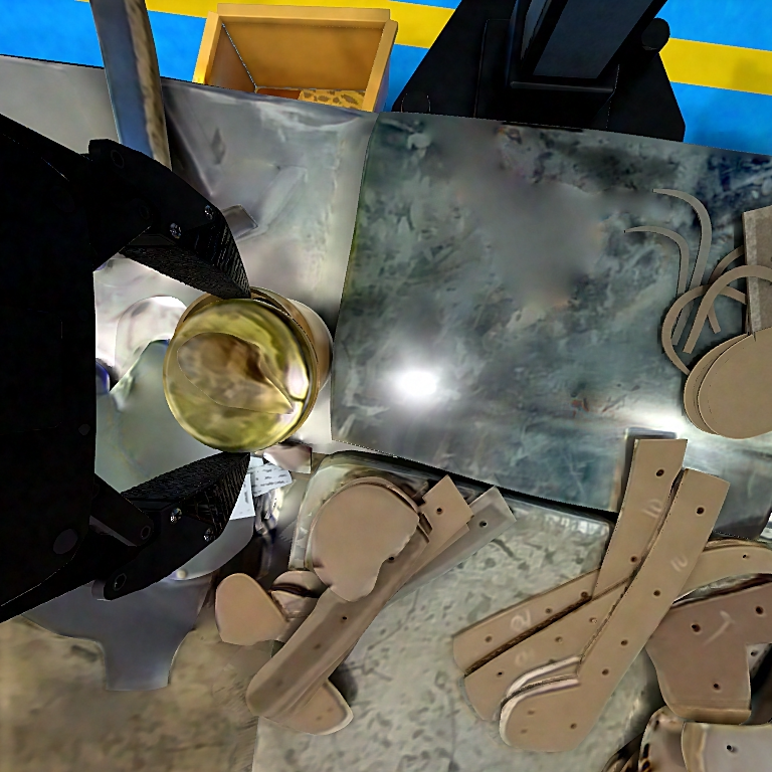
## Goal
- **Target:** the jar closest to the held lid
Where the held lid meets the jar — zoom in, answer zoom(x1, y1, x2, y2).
zoom(140, 270, 410, 540)
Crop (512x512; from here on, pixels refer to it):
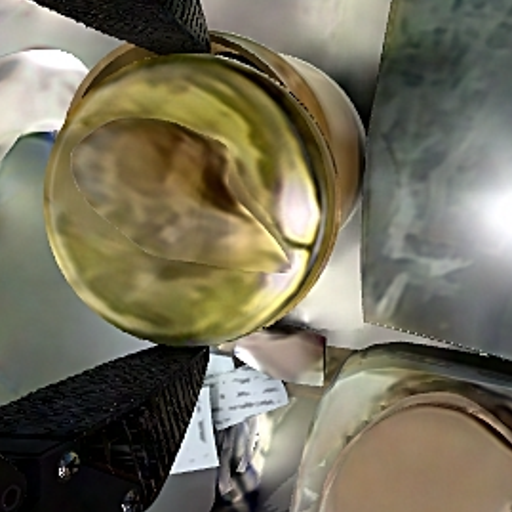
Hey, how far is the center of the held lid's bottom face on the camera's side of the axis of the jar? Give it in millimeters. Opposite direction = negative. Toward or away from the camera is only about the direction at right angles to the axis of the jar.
7.6
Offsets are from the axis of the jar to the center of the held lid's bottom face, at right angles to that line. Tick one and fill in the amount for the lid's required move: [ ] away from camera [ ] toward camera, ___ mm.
Away from camera, 7.6 mm
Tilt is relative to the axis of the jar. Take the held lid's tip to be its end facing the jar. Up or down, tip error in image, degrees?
Down 6°
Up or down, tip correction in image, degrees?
Up 6°
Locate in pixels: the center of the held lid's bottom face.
(201, 201)
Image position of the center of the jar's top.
(184, 160)
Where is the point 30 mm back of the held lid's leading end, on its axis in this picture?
(143, 199)
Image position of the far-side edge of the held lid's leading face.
(65, 215)
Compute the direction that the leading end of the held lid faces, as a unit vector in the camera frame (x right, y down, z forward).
[0.05, -0.01, 1.00]
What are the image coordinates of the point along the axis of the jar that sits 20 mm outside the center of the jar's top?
(148, 162)
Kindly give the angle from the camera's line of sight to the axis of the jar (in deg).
27°
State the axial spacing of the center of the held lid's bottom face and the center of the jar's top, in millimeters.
8.5 mm
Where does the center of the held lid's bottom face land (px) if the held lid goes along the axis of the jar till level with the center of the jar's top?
(214, 198)
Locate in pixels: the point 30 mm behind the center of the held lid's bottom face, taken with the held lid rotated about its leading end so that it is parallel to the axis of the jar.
(144, 211)
